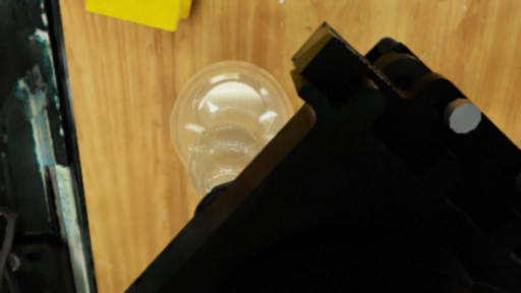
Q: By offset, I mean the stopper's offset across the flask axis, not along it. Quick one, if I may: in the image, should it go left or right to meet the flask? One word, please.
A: right

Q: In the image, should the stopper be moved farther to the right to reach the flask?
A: Yes

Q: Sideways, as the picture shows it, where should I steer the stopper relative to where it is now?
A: Further right

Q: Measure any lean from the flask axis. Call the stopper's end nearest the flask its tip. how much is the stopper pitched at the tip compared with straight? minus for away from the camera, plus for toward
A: +7°
